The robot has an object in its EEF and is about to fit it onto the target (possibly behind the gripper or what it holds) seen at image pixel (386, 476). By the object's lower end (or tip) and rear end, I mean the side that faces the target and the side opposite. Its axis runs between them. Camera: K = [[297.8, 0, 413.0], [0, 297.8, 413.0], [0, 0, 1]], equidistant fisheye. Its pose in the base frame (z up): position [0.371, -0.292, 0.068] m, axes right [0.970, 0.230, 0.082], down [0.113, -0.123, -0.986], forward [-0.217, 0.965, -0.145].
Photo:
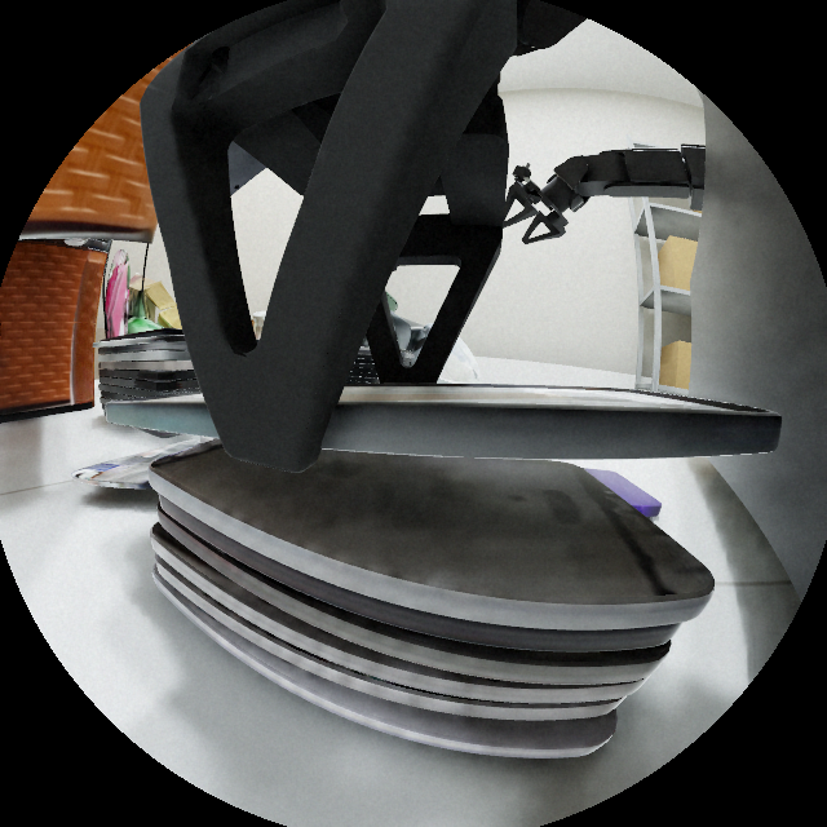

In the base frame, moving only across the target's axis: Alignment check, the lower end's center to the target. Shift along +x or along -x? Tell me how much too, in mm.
3 mm +x

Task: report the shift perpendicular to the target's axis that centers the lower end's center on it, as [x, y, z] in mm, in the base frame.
[3.5, -2.4, 0.0]

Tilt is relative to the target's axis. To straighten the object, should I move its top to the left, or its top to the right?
Top to the right

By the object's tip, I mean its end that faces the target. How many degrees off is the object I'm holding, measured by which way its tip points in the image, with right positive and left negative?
5°

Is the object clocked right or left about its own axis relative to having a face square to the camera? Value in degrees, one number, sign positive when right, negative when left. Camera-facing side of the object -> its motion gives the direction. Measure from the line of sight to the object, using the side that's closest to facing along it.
-20

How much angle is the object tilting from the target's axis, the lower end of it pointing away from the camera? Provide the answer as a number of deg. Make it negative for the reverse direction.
-1

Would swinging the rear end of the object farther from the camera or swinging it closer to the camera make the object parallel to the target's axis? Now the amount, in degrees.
1° closer

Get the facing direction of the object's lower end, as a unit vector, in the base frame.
[0.09, 0.01, -1.00]

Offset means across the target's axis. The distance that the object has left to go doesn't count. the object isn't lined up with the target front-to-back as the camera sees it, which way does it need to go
forward, toward the camera

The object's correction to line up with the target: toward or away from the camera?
Toward

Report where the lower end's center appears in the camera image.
(379, 412)

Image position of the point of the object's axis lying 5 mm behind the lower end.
(379, 391)

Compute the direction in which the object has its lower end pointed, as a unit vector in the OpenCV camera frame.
[0.01, 0.99, 0.13]

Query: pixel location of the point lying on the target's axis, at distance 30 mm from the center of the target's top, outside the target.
(395, 353)

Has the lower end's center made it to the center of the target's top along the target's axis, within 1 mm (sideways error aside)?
no

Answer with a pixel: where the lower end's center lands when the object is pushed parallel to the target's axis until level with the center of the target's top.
(376, 471)

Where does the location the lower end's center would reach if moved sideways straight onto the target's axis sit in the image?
(390, 414)
